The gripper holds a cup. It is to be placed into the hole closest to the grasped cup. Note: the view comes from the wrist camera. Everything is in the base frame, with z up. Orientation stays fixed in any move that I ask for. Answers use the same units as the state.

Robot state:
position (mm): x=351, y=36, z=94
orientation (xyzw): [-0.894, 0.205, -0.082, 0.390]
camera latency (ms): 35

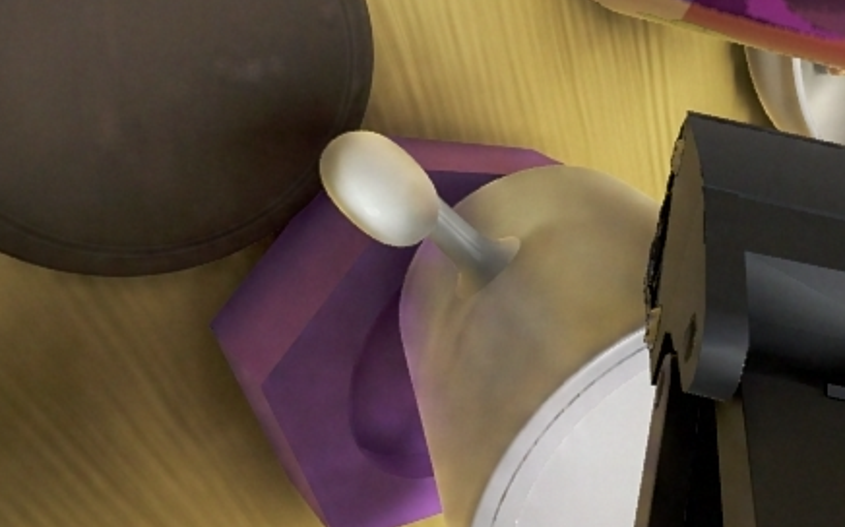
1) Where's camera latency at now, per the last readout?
35 ms
